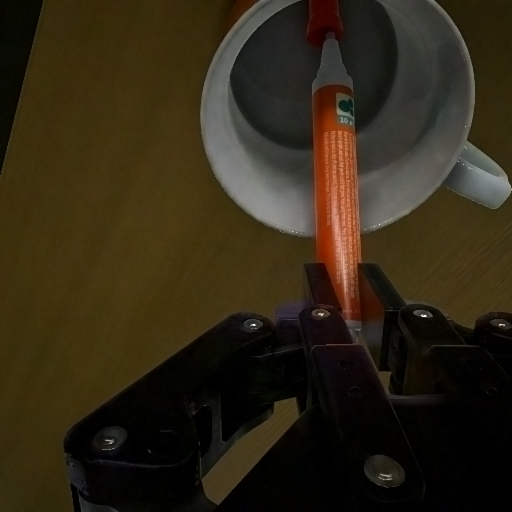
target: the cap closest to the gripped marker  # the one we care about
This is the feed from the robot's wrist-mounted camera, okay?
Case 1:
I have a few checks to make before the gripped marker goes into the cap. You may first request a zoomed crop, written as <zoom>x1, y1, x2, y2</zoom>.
<zoom>280, 10, 380, 110</zoom>
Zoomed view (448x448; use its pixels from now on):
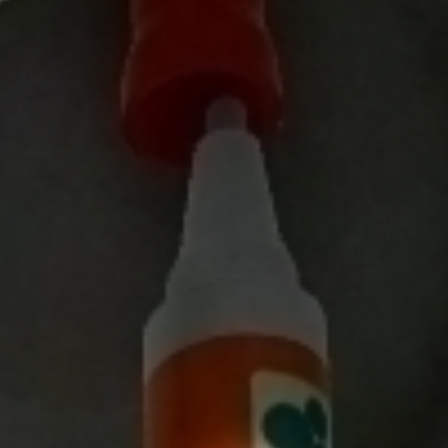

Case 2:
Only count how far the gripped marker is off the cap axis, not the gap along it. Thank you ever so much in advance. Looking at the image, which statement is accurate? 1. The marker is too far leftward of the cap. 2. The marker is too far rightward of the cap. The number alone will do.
2
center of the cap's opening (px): [201, 119]
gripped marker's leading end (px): [224, 104]
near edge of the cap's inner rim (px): [199, 71]
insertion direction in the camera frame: [0.01, -0.97, 0.25]

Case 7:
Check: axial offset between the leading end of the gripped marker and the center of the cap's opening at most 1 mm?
yes
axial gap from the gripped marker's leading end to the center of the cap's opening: 0 mm
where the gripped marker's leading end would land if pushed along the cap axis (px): [224, 103]
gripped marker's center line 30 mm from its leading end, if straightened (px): [236, 384]
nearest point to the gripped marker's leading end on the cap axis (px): [201, 120]
